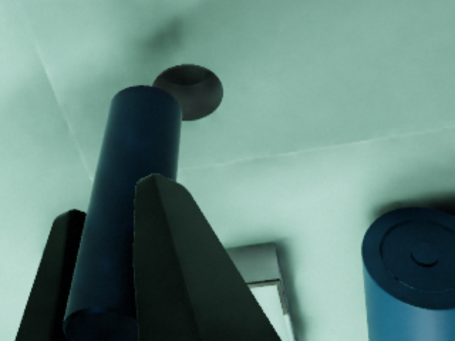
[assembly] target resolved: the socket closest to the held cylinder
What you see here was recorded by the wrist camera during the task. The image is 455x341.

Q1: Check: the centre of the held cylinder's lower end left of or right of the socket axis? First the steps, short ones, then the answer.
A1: Leading end at (145, 110), socket at (187, 93)
Gap along the axis ≈ 12.6 mm
Pushed straight in, it lands at (147, 74)
Its miss has a component of 39.8 px left
Scale that way ≈ 4.29 px/mm
Offset = 39.8 / 4.29 = 9.3 mm
=> Left
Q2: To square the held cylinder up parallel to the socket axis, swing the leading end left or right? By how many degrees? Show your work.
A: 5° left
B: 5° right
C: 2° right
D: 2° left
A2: Leading end at (145, 110)
30 mm back along its center line: (127, 231)
If it were straight, that would be at (141, 223)
The difference has a component of 13.9 px left
At about 5.65 px/mm, that's 13.9 / 5.65 = 2.5 mm
Its rear end leans asin(2.5 / 30) = 5° that way, so its leading end points right
=> A
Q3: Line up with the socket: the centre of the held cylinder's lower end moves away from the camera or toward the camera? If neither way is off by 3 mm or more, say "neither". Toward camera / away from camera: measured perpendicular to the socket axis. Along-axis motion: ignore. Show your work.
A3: Leading end at (145, 110), socket at (187, 93)
Gap along the axis ≈ 12.6 mm
Pushed straight in, it lands at (147, 74)
Its miss has a component of 18.5 px toward the camera
Scale that way ≈ 3.39 px/mm
Offset = 18.5 / 3.39 = 5.5 mm
=> Away
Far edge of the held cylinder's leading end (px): (146, 136)
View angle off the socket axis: 39°
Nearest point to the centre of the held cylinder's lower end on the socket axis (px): (188, 130)
